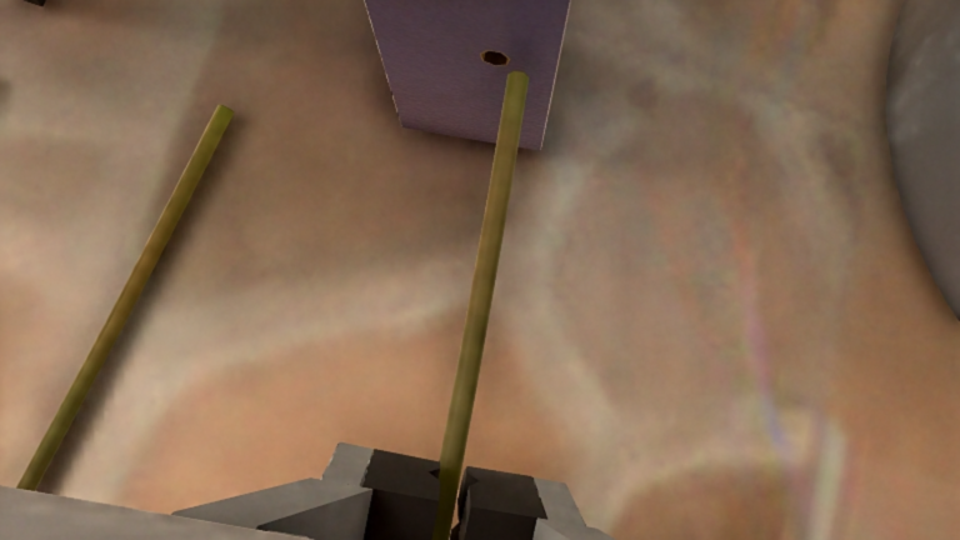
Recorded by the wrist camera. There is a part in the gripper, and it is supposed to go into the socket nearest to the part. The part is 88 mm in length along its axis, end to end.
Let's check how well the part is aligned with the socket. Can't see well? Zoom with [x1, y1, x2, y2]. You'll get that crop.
[380, 10, 620, 250]
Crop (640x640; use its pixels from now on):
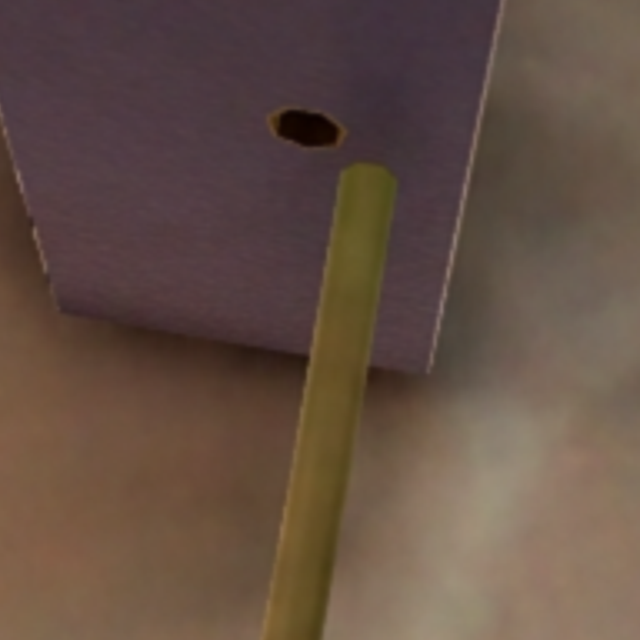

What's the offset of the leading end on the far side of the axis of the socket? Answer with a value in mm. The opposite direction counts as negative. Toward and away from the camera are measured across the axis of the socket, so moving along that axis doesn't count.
-1

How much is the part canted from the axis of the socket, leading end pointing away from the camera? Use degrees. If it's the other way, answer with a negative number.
5

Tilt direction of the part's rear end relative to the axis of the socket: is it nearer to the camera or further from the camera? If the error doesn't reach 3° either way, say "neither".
Nearer
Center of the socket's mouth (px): (306, 128)
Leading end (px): (369, 178)
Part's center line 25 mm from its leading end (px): (308, 522)
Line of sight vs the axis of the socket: 61°
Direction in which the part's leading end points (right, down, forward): [0.17, -0.94, 0.29]
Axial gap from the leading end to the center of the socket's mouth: 3 mm
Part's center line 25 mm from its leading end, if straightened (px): (302, 533)
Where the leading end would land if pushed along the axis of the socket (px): (376, 138)
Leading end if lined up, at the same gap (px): (298, 168)
